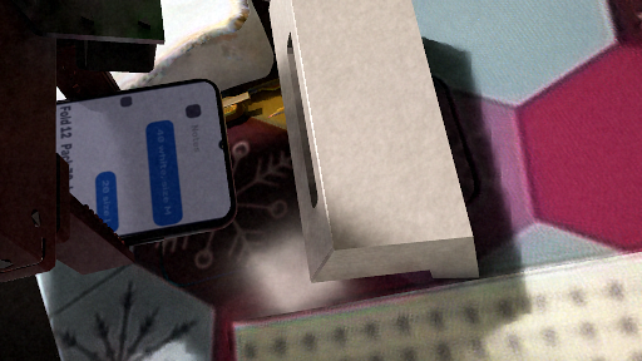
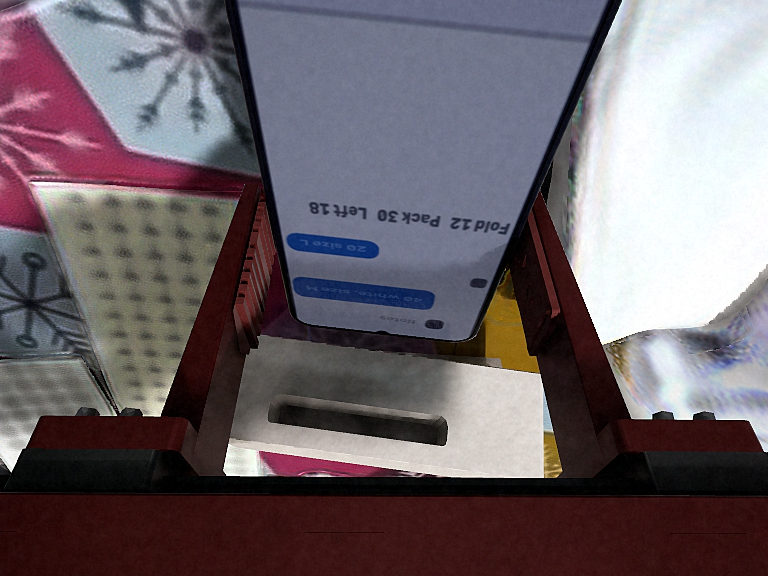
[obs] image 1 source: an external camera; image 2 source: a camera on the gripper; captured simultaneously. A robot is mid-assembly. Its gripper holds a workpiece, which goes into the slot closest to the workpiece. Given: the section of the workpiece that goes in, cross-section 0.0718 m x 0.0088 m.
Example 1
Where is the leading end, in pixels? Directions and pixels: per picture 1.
(229, 148)

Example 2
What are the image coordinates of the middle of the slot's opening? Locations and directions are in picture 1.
(301, 117)

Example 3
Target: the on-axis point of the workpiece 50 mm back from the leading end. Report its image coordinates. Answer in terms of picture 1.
(113, 166)

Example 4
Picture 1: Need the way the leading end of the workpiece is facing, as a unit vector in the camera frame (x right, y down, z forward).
[0.98, -0.17, 0.07]

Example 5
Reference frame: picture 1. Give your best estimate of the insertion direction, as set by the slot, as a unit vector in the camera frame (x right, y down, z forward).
[0.97, -0.07, 0.23]

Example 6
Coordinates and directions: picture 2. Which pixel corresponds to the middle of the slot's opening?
(358, 419)

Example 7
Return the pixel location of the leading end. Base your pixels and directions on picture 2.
(382, 327)

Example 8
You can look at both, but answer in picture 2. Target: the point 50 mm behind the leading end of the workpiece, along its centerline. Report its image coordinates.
(390, 248)

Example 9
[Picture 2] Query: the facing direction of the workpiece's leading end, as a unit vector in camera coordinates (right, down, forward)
[-0.05, 0.56, 0.83]

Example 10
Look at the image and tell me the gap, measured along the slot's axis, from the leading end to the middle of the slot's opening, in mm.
26 mm

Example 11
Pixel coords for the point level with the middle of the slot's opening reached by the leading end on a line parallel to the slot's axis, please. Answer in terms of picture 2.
(379, 346)

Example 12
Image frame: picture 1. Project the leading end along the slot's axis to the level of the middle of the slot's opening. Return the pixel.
(288, 144)

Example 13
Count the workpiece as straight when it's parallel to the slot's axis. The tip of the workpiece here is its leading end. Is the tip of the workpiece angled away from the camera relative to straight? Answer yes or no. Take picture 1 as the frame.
no

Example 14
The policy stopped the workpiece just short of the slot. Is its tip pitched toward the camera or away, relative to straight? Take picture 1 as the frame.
Its tip is pitched toward the camera.

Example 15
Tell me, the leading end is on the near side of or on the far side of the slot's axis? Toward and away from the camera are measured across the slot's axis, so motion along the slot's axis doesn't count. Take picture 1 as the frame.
Far side

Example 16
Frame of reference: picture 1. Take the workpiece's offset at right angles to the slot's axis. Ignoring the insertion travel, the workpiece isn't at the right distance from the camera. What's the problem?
It's too far from the camera.

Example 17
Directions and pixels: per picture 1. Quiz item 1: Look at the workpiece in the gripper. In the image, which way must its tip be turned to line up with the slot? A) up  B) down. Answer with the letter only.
B

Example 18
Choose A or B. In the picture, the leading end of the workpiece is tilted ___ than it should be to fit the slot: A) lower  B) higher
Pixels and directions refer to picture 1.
B

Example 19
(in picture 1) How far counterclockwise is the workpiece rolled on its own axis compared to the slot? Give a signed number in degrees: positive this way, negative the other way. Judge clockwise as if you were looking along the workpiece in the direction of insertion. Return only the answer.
0.9

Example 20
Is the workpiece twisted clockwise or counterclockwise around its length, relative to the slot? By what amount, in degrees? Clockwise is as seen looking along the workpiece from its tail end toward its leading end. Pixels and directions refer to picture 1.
Counterclockwise, 0.9°

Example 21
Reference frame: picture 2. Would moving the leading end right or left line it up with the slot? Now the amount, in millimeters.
Left, 9 mm
